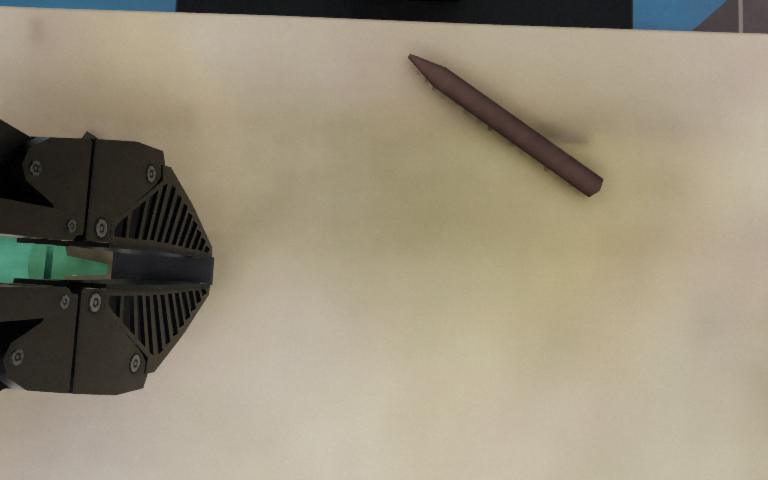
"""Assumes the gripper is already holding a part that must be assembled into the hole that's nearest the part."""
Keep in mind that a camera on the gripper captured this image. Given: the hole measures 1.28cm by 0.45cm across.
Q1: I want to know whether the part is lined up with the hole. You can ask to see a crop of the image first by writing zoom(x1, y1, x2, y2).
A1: zoom(0, 140, 220, 360)
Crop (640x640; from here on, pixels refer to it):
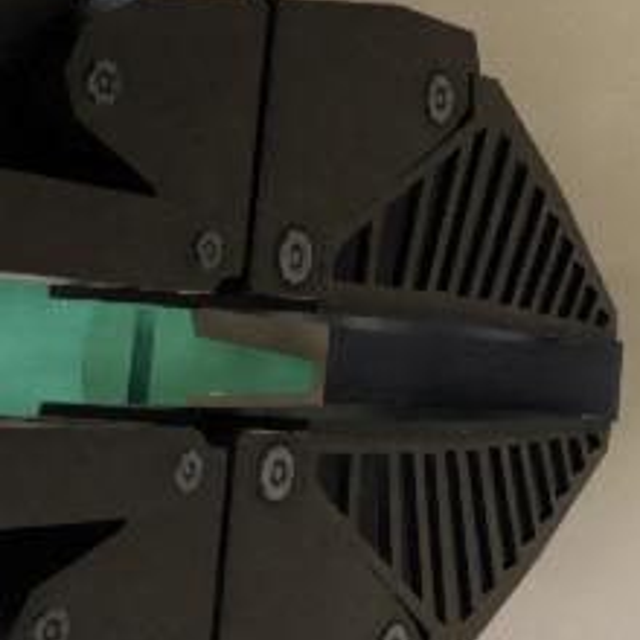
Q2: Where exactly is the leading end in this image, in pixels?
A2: (328, 364)
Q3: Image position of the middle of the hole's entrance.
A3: (141, 360)
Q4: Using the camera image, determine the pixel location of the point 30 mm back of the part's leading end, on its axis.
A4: (557, 378)
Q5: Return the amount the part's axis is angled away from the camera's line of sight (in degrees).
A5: 59°
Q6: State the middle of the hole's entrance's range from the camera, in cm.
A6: 24.4 cm
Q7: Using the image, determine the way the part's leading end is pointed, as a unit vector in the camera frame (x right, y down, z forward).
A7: [-0.99, -0.05, 0.11]
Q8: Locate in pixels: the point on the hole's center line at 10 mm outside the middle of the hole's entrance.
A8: (220, 364)
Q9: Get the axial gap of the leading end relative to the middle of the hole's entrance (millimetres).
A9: 24 mm
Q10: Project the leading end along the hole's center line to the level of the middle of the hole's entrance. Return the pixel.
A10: (139, 355)
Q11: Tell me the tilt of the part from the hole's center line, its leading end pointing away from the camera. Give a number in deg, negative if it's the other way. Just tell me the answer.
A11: 6
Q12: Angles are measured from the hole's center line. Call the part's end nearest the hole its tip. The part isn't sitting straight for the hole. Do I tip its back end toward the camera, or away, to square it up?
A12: Away
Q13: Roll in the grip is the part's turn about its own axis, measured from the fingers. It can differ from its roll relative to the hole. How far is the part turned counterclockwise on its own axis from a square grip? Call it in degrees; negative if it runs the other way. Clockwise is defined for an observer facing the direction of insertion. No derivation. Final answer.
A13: 1
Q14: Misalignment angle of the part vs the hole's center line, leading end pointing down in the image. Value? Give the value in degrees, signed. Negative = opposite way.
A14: 0
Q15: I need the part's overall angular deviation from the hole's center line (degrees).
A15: 6°
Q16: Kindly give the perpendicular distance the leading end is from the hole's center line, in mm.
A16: 1 mm
